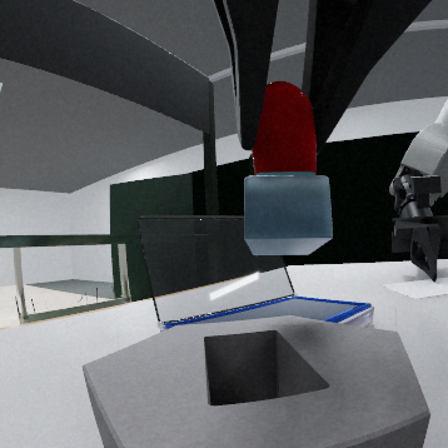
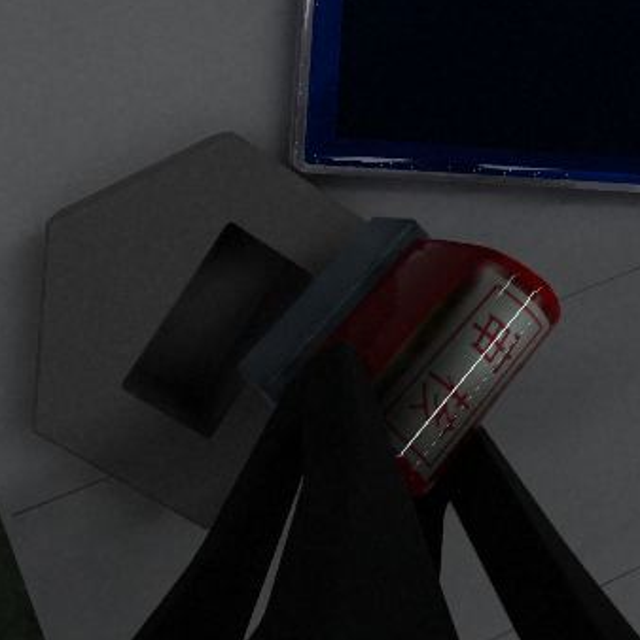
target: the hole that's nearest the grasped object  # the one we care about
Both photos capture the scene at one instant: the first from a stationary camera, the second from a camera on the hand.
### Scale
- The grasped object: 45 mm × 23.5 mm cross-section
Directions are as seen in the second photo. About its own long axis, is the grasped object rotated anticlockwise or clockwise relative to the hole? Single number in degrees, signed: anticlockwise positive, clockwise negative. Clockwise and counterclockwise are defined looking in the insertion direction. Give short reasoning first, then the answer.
Across its leading end, its midline runs from (272, 406) to (409, 251)
Matched to the hole, that would run from (289, 420) to (393, 237)
So it's rolled about 13° clockwise
So: -13
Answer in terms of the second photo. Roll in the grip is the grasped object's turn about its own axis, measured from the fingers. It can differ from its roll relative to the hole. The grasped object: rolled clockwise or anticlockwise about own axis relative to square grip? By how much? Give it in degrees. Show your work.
Across its leading end, its midline runs from (272, 406) to (409, 251)
Square in the fingers, that would run from (290, 420) to (392, 236)
So it's rolled about 13° clockwise
So: clockwise, 13 degrees
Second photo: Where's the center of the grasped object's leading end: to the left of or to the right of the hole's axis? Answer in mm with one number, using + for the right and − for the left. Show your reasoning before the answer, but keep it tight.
Leading end at (343, 325), hole at (219, 330)
Gap along the axis ≈ 29.2 mm
Pushed straight in, it lands at (312, 300)
Its miss has a component of 92.6 px to the right
Scale that way ≈ 3.97 px/mm
Offset = 92.6 / 3.97 = 23.3 mm
So: 23.3
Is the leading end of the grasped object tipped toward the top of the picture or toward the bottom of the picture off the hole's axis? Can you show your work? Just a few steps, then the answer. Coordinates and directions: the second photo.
Leading end at (343, 325)
50 mm back along its center line: (466, 374)
If it were straight, that would be at (429, 396)
The difference has a component of 18.8 px toward the top of the picture
At about 6.4 px/mm, that's 18.8 / 6.4 = 2.9 mm
Its rear end leans asin(2.9 / 50) = 3° that way, so its leading end points toward the bottom of the picture
So: down
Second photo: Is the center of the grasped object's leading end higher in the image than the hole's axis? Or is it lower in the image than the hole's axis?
higher
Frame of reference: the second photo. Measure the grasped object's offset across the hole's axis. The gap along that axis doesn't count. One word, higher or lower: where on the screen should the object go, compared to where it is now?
lower
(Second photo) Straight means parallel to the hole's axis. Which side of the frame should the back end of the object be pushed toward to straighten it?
Left
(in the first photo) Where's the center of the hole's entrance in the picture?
(252, 357)
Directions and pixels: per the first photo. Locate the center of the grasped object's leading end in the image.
(284, 248)
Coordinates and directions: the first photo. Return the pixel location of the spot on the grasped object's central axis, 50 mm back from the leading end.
(278, 118)
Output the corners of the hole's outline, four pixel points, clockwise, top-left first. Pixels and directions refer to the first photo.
(203, 336), (276, 329), (331, 387), (207, 406)
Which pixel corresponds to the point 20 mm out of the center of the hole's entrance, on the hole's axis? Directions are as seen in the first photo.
(248, 287)
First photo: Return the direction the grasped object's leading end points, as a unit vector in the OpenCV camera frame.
[0.00, 0.99, -0.13]
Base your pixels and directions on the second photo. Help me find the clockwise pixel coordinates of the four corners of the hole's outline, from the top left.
(229, 220), (314, 275), (209, 440), (119, 387)
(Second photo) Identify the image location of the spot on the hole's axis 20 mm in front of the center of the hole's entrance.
(230, 350)
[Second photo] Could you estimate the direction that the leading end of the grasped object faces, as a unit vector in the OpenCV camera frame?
[-0.33, 0.07, 0.94]
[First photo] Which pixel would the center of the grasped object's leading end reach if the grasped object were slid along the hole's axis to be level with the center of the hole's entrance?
(288, 332)
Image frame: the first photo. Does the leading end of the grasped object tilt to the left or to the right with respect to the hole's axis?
left
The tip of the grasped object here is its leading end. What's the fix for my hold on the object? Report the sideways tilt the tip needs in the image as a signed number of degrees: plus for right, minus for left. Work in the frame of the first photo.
3°
